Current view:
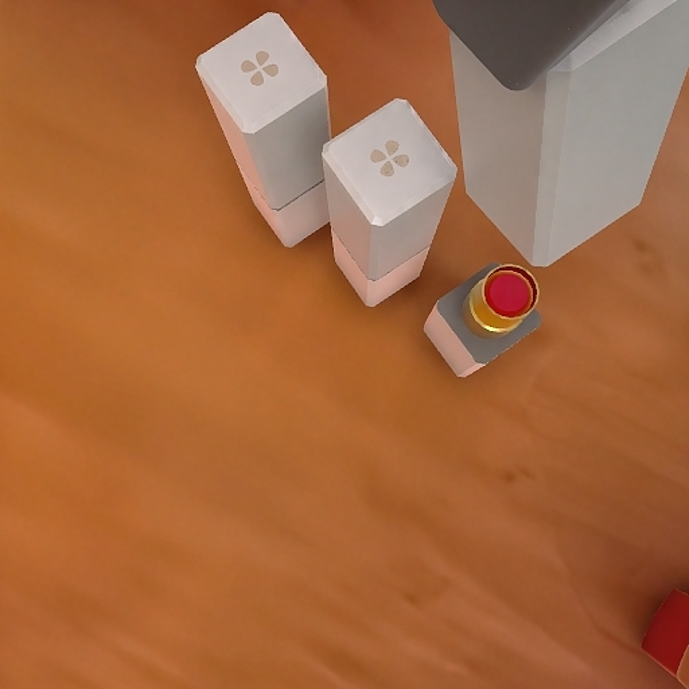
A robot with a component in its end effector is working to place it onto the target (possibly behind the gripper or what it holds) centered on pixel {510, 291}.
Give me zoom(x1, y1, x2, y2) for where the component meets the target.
zoom(279, 0, 689, 410)
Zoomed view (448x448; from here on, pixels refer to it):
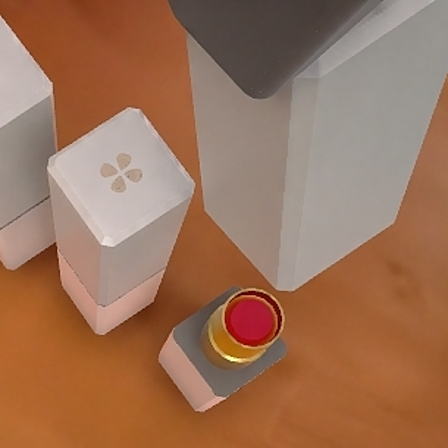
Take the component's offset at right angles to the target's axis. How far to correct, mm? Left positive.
-2.8 mm
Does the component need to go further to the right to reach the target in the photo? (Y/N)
Y
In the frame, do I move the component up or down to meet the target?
down
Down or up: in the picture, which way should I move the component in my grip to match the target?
down
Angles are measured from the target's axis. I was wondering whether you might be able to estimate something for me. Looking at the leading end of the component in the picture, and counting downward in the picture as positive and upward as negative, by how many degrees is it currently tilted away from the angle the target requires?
+11°
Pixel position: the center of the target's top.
(253, 318)
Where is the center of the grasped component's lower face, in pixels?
(296, 209)
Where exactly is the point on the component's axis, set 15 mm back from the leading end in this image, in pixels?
(303, 146)
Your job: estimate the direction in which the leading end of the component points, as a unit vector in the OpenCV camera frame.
[0.24, 0.34, 0.91]
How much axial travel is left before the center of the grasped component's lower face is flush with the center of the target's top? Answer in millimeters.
40.3 mm
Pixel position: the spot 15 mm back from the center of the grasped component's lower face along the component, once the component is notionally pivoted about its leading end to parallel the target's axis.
(331, 164)
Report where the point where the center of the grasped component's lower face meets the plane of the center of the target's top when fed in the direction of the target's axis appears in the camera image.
(238, 284)
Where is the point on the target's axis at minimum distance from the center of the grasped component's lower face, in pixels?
(317, 255)
